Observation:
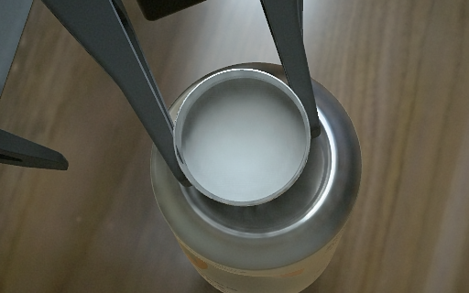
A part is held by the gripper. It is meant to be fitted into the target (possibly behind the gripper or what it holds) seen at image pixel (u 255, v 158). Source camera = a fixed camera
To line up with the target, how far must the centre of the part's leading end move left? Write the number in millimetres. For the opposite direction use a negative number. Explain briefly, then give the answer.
Lower end at (244, 141), target at (255, 158)
Gap along the axis ≈ 13.6 mm
Pushed straight in, it lands at (245, 150)
Its miss has a component of 10.1 px left
Scale that way ≈ 3.27 px/mm
Offset = 10.1 / 3.27 = 3.1 mm
=> -3.1
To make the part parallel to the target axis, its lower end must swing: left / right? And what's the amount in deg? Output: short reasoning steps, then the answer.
Lower end at (244, 141)
10 mm back along its center line: (242, 138)
If it were straight, that would be at (243, 133)
The difference has a component of 0.9 px left
At about 3.5 px/mm, that's 0.9 / 3.5 = 0.3 mm
Its top leans asin(0.3 / 10) = 2° that way, so its lower end points right
=> left, 2 deg
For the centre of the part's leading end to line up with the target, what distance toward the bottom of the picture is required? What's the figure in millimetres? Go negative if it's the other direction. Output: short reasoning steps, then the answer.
Lower end at (244, 141), target at (255, 158)
Gap along the axis ≈ 13.6 mm
Pushed straight in, it lands at (245, 150)
Its miss has a component of 8.3 px toward the top of the picture
Scale that way ≈ 3.2 px/mm
Offset = 8.3 / 3.2 = 2.6 mm
=> 2.6
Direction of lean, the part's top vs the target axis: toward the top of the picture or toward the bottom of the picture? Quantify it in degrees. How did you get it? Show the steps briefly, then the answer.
Lower end at (244, 141)
10 mm back along its center line: (242, 138)
If it were straight, that would be at (243, 133)
The difference has a component of 4.9 px toward the bottom of the picture
At about 3.41 px/mm, that's 4.9 / 3.41 = 1.4 mm
Its top leans asin(1.4 / 10) = 8° that way, so its lower end points toward the top of the picture
=> down, 8 deg
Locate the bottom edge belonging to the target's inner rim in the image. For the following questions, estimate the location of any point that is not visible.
(255, 231)
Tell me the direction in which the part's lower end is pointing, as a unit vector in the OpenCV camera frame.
[0.06, 0.07, 1.00]
